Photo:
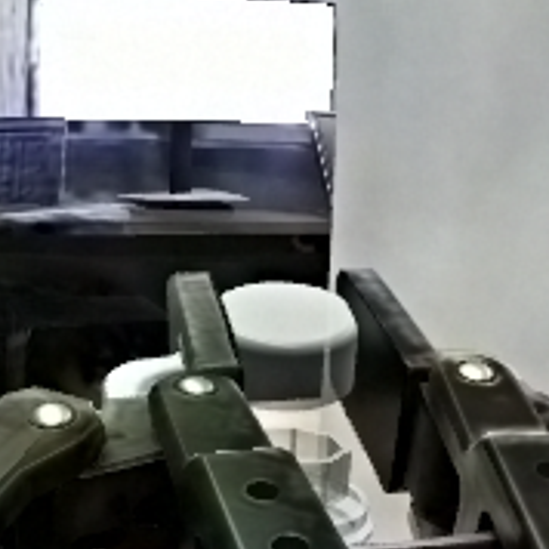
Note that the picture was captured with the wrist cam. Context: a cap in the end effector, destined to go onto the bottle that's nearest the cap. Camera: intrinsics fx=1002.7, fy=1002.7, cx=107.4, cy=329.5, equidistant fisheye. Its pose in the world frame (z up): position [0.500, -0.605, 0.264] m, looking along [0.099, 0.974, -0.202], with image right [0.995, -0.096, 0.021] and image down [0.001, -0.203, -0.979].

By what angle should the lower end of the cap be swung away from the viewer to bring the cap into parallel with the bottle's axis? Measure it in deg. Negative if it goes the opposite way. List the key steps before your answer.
If it were straight, the cap would be seen about 76° from end-on
It's seen about 61° from end-on
Its top leans 76 - 61 = 15° toward the viewer, so its lower end points away from the viewer
Answer: -15
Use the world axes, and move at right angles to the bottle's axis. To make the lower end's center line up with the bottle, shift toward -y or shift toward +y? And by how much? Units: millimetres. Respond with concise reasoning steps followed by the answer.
Move to the right ≈ 2.1 mm, along [0.96, -0.28, 0.00]
Move away from the viewer ≈ -11.3 mm, along [0.28, 0.96, 0.00]
y: 2.1 × -0.28 + -11.3 × 0.96 = -11.4 mm
Answer: -y, 11.4 mm
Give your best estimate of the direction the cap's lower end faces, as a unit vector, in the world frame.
[0.07, 0.26, -0.96]
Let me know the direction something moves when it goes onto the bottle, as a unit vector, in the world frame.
[0.00, 0.00, -1.00]
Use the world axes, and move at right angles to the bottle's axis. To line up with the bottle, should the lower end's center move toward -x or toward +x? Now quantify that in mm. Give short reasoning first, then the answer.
Move to the right ≈ 2.1 mm, along [0.96, -0.28, 0.00]
Move away from the viewer ≈ -11.3 mm, along [0.28, 0.96, 0.00]
x: 2.1 × 0.96 + -11.3 × 0.28 = -1.1 mm
Answer: -x, 1.1 mm
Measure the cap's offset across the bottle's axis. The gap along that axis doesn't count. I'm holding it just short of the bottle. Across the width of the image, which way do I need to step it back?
To the right.
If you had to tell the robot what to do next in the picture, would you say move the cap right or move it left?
I'd say move it right.
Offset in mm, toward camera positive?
-11.3 mm
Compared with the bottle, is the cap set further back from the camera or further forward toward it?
Further back
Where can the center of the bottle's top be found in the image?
(288, 444)
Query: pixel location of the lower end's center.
(280, 372)
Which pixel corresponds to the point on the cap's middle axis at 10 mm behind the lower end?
(283, 318)
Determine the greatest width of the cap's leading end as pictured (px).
151 px
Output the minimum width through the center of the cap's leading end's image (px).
74 px
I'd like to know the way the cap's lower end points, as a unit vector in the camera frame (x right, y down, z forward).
[0.03, 0.89, 0.45]
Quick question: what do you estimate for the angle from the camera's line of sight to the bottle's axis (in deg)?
72°
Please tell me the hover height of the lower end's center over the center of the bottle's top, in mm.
8.9 mm
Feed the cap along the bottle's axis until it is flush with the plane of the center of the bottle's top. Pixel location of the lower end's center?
(277, 423)
